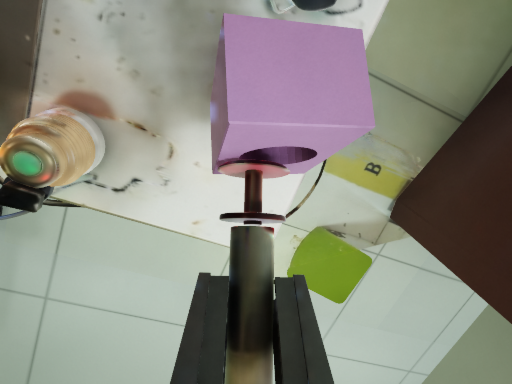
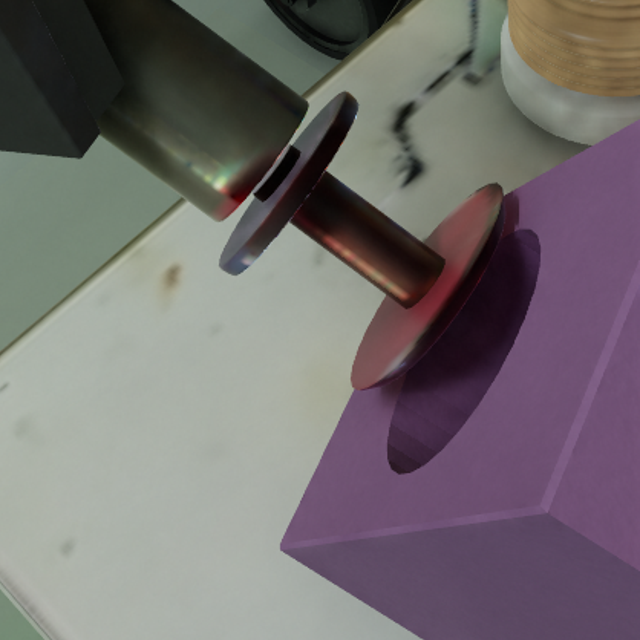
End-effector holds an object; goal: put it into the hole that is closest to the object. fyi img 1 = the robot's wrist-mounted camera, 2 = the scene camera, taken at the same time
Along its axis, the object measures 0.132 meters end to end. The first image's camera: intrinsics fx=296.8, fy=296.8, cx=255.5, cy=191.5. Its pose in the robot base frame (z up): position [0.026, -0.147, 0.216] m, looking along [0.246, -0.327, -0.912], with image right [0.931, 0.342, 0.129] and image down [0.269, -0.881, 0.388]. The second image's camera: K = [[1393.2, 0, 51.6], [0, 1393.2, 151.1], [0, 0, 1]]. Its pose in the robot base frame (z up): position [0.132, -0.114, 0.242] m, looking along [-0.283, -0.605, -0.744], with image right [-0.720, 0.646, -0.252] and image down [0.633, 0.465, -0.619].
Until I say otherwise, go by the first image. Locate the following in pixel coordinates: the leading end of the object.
(254, 166)
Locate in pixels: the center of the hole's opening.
(278, 156)
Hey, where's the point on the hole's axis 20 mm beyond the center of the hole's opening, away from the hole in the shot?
(281, 201)
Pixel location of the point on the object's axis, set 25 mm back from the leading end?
(252, 220)
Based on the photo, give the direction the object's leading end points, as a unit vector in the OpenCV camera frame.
[0.02, -0.98, 0.20]
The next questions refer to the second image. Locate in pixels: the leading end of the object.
(439, 294)
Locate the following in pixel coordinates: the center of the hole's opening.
(461, 348)
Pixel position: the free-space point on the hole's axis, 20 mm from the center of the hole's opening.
(321, 259)
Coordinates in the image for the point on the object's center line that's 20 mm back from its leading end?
(315, 201)
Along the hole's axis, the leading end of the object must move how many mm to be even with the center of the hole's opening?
2.0 mm
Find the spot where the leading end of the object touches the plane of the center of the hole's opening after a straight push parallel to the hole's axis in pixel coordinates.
(452, 302)
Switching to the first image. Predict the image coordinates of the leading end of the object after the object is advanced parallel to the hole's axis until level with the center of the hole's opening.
(253, 162)
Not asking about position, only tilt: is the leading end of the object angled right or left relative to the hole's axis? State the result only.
Right
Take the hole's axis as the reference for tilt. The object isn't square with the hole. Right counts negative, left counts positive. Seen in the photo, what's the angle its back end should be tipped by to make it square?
-4.6°
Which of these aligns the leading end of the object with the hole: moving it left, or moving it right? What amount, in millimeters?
Right, 11.3 mm
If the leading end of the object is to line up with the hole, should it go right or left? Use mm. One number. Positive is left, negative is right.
-11.3
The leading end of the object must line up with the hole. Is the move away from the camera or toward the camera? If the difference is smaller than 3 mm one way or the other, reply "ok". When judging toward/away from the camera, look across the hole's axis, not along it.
Toward
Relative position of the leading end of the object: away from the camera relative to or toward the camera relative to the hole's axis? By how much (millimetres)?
Away, 6.9 mm
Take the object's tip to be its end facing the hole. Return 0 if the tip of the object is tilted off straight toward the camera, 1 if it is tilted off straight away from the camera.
1
